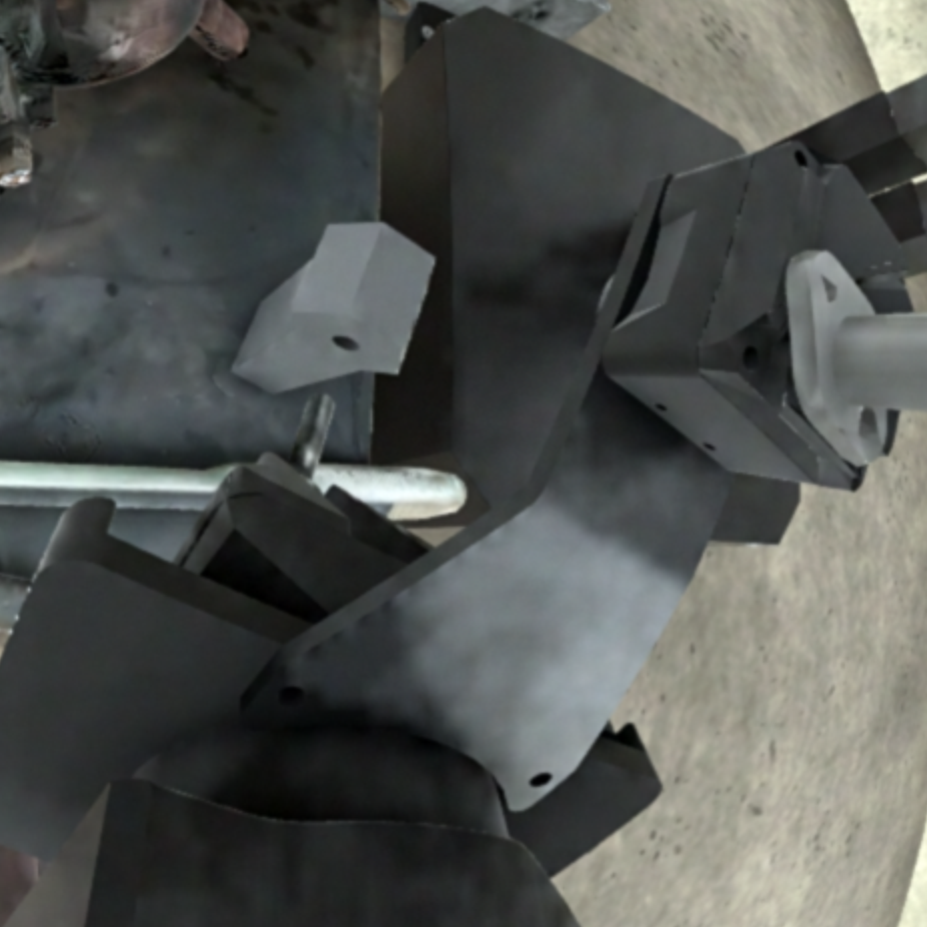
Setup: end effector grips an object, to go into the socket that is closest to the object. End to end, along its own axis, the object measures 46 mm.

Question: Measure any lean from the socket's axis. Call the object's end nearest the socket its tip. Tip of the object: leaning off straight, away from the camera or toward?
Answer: Away

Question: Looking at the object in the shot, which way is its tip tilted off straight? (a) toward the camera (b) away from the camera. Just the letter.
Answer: b

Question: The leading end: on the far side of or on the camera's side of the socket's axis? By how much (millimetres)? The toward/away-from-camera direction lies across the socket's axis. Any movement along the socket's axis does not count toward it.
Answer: Far side, 3.5 mm

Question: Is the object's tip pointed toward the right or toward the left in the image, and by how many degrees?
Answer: Toward the left, 3.2°

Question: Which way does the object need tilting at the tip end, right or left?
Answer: Right
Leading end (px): (321, 402)
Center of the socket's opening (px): (345, 343)
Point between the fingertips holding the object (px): (291, 489)
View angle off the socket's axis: 66.3 degrees
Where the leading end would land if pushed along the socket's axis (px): (343, 347)
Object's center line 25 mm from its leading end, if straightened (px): (290, 481)
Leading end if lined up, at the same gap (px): (324, 399)
